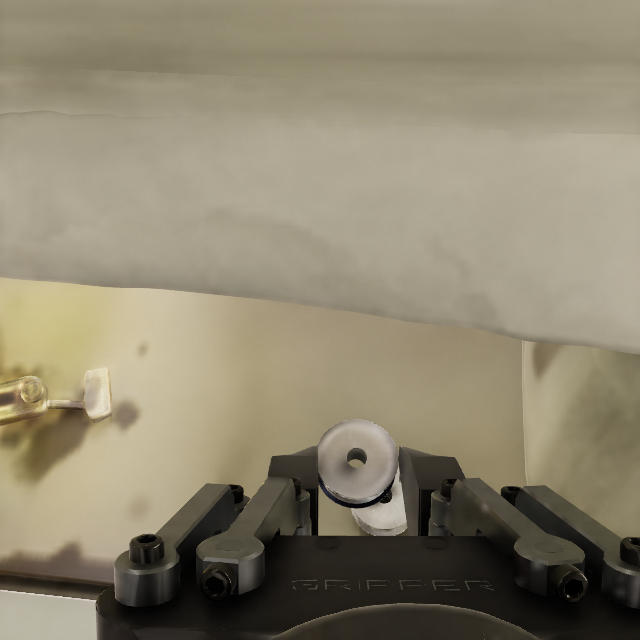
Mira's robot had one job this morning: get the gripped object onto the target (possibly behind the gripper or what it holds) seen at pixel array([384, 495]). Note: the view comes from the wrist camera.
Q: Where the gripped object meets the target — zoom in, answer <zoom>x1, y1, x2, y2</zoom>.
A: <zoom>210, 390, 430, 610</zoom>
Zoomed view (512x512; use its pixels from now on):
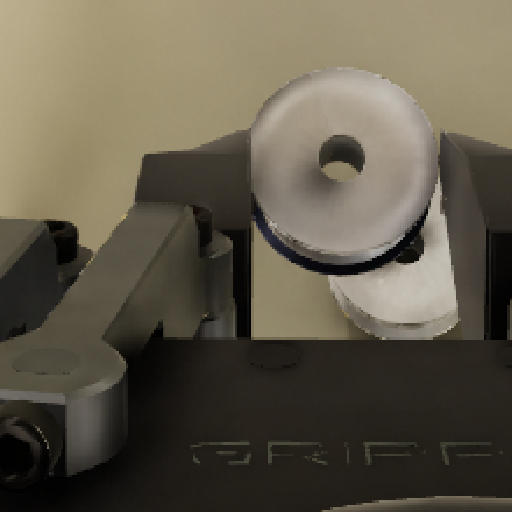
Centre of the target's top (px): (405, 245)
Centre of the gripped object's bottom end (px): (338, 184)
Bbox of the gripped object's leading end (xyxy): [246, 97, 431, 276]
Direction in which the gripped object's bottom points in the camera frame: [0.00, 0.50, 0.86]
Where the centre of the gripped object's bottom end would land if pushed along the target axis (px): (341, 278)
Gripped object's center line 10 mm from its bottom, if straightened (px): (337, 157)
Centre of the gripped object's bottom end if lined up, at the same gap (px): (412, 145)
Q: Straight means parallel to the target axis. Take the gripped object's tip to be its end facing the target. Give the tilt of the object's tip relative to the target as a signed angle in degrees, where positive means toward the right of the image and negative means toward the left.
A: -3°
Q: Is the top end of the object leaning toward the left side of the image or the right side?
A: Right side
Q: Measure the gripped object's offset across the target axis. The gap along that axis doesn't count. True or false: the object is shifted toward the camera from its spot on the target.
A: True
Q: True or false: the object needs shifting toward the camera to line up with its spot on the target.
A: False
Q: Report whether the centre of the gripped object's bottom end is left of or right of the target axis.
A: Left
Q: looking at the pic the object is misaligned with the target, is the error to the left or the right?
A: to the left
